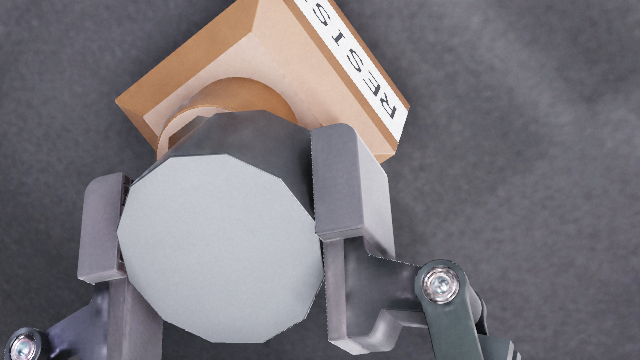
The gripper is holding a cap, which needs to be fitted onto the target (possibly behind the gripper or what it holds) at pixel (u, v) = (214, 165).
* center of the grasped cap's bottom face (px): [256, 197]
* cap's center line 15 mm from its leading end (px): [231, 234]
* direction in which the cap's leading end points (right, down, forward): [0.20, -0.39, 0.90]
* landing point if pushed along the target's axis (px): [261, 189]
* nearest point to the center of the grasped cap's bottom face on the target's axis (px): [207, 173]
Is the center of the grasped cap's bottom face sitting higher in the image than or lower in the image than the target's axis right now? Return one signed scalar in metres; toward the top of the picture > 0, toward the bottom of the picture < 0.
-0.0042
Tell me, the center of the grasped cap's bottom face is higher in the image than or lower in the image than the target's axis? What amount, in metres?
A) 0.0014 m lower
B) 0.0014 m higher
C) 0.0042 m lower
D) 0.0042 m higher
C
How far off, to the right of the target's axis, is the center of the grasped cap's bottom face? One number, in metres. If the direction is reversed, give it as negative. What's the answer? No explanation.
+0.0092
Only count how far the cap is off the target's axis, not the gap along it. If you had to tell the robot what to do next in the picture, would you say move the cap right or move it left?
I'd say move it left.
